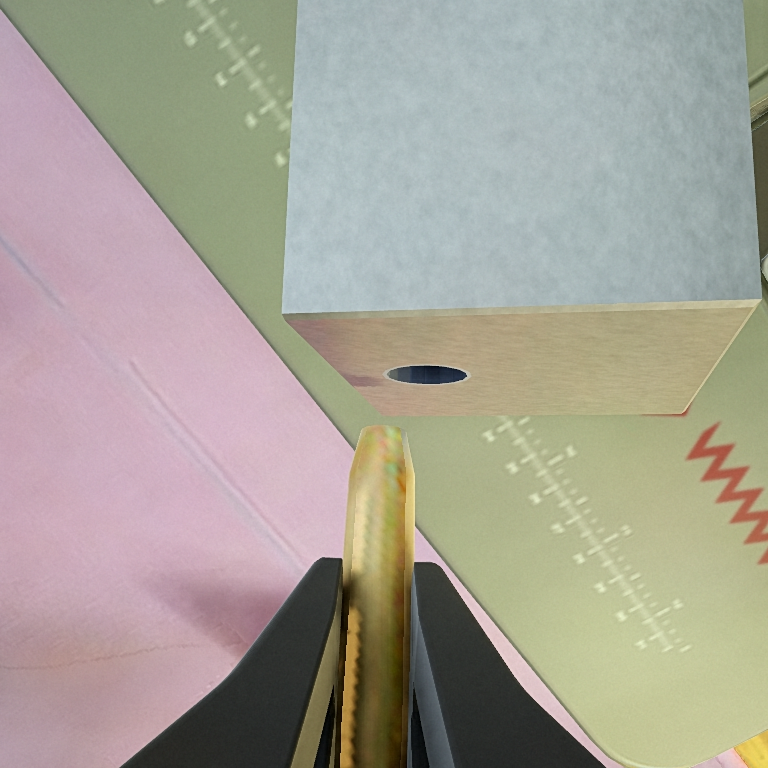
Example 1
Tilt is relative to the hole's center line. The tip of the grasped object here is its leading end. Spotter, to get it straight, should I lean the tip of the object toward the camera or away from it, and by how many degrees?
Toward the camera, 6°
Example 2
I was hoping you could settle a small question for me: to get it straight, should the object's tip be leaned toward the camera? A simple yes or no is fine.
Yes
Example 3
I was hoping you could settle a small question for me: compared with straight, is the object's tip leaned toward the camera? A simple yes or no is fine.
No
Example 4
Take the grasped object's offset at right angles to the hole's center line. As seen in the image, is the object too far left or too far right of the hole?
Too far left
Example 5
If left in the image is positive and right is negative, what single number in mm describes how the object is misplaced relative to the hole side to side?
+5.5 mm
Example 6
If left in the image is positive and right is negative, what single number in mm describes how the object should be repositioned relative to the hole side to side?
-5.5 mm
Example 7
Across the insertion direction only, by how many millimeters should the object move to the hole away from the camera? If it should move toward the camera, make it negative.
-4.7 mm
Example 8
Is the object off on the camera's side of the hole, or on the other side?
the other side
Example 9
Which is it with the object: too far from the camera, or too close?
Too far from the camera, 4.7 mm.
